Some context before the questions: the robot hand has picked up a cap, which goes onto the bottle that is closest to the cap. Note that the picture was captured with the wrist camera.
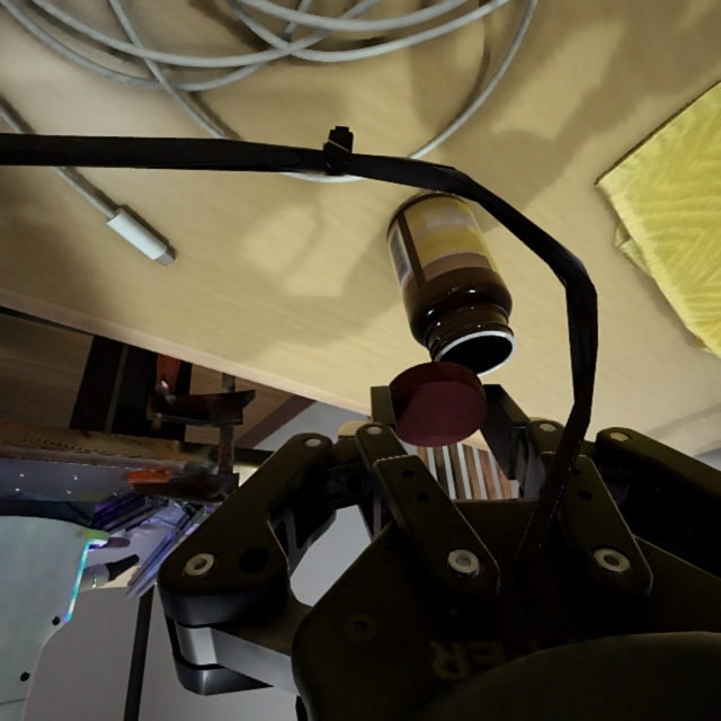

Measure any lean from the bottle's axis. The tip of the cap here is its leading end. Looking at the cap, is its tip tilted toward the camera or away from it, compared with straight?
away

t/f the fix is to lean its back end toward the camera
false

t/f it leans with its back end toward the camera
true

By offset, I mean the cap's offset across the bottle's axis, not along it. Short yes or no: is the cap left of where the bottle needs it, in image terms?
Yes

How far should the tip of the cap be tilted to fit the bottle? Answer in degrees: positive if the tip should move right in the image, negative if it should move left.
-1.9°

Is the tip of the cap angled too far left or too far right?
Too far right

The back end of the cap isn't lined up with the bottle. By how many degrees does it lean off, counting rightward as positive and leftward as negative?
-1.9°
